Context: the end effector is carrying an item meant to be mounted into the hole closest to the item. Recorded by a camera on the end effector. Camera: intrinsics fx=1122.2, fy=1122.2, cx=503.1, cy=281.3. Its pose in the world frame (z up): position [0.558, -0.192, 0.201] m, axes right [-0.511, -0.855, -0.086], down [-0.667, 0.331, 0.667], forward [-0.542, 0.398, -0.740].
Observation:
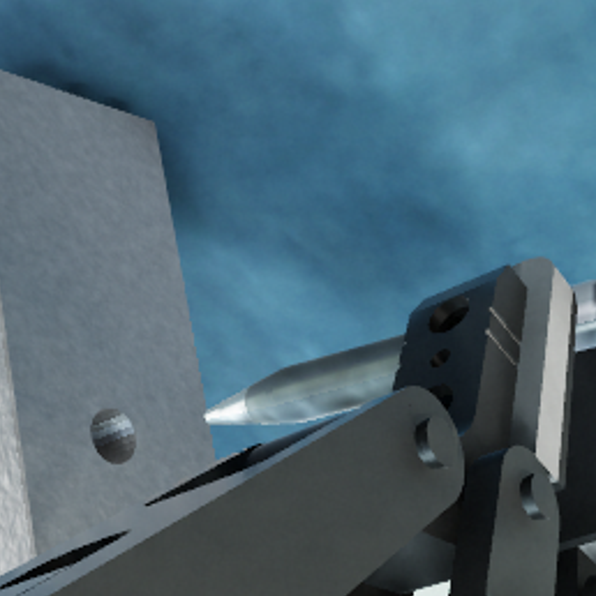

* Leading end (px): (210, 416)
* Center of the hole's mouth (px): (113, 436)
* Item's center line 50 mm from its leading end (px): (430, 357)
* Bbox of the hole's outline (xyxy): [90, 408, 135, 464]
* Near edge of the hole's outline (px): (93, 443)
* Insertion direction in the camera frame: [-0.86, 0.33, 0.40]
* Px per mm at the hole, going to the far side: 4.0
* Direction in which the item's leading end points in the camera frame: [-0.82, 0.25, 0.52]
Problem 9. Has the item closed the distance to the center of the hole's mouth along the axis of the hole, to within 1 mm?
No
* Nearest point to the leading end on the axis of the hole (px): (197, 403)
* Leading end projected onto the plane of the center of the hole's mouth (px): (127, 448)
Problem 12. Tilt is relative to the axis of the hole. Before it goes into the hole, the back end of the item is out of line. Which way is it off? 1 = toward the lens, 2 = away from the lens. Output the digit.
1
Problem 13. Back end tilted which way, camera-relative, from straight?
Toward the camera.
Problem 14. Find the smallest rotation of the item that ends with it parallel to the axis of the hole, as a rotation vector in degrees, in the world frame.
[8, 0, -2]
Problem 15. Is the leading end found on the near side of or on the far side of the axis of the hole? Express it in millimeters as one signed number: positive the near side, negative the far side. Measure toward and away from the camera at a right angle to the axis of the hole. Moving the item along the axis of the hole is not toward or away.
-2.1
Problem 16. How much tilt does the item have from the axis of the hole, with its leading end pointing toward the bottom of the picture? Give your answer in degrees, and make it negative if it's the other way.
-4
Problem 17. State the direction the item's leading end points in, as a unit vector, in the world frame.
[-0.03, 0.99, -0.15]
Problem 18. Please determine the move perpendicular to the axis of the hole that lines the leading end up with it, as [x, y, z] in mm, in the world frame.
[3.7, 0.0, -0.1]
